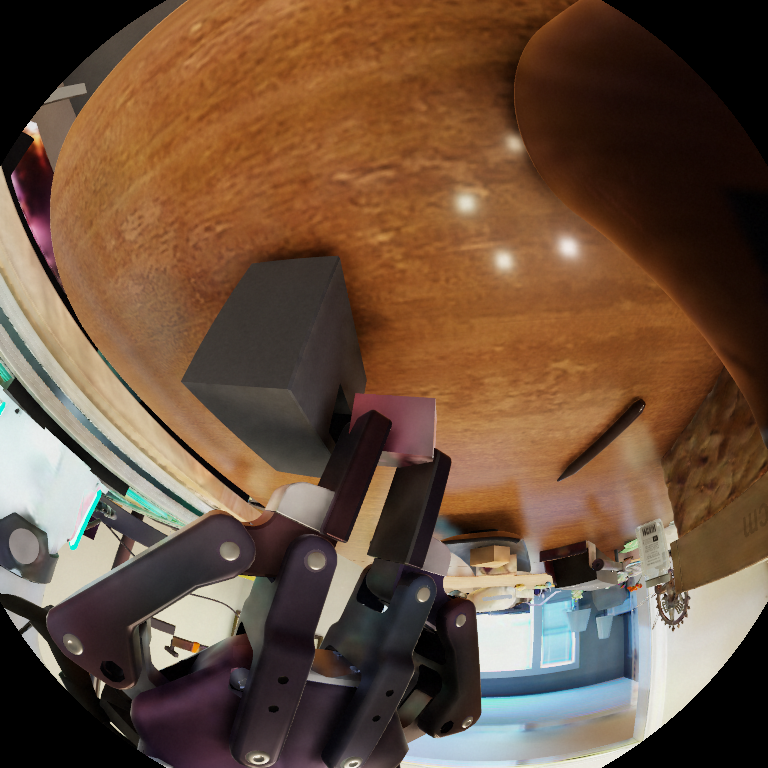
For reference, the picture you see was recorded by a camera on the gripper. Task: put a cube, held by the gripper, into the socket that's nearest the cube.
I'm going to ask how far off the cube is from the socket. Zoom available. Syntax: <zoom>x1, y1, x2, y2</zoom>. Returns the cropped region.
<zoom>230, 340, 460, 570</zoom>
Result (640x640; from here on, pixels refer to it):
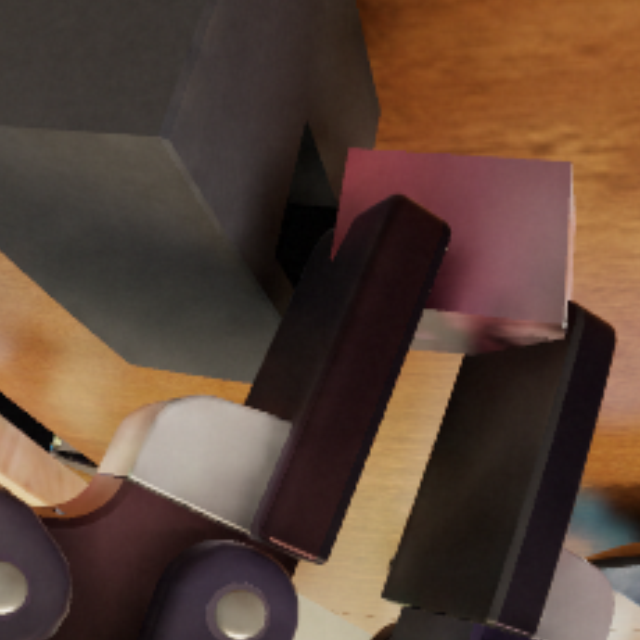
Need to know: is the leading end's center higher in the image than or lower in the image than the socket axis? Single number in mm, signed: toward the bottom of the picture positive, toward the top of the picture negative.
2.8
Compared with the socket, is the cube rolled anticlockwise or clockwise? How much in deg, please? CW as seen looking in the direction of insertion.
Anticlockwise, 5.9°
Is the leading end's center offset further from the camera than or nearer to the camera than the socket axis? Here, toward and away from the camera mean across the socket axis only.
Nearer
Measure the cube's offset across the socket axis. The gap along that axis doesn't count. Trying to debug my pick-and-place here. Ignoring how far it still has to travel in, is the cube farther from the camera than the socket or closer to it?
Closer
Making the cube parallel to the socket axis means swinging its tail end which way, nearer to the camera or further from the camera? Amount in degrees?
Further, 1.1°
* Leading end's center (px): [356, 254]
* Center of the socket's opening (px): [310, 228]
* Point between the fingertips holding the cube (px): [466, 284]
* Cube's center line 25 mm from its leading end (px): [559, 267]
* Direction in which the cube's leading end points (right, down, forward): [-0.99, -0.04, 0.16]
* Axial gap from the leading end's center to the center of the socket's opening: 8.3 mm
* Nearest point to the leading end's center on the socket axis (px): [370, 233]
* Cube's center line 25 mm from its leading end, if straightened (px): [559, 268]
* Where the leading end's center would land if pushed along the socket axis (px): [292, 248]
